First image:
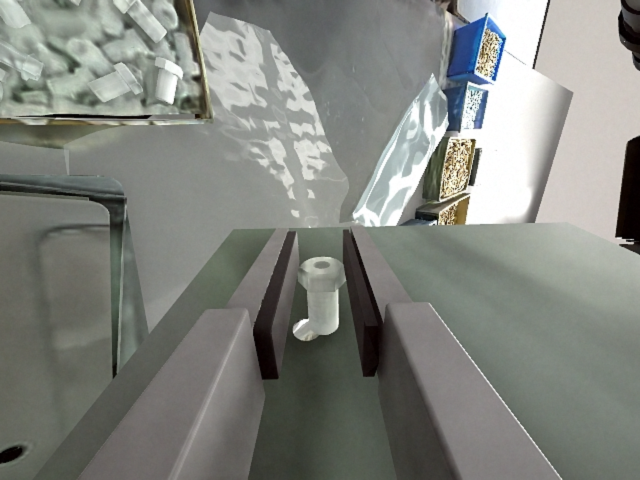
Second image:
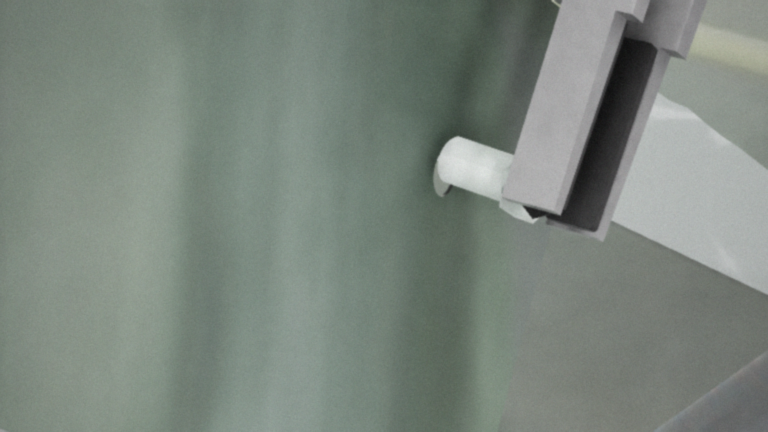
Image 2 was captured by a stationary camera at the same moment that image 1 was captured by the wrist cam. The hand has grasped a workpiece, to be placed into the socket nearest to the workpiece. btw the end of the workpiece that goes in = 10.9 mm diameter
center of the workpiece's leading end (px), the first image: (323, 325)
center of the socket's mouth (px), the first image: (307, 328)
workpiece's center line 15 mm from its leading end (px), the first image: (322, 290)
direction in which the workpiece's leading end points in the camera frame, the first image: [0.03, 0.94, 0.33]
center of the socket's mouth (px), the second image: (445, 172)
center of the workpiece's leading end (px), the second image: (449, 158)
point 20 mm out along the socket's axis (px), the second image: (521, 185)
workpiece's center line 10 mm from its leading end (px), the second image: (486, 171)
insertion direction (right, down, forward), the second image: [-0.86, -0.15, 0.48]
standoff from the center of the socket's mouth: 3.7 mm
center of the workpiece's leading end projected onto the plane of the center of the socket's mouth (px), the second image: (435, 156)
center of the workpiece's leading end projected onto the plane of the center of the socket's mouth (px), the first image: (324, 332)
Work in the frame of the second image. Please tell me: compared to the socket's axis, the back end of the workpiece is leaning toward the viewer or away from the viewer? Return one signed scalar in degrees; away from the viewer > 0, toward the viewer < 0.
-2
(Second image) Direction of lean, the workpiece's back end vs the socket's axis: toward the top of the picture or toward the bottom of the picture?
down
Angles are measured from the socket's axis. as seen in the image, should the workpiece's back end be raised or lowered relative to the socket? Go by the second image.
it should be raised.
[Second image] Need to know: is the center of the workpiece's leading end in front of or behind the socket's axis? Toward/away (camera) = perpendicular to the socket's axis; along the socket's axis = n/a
in front
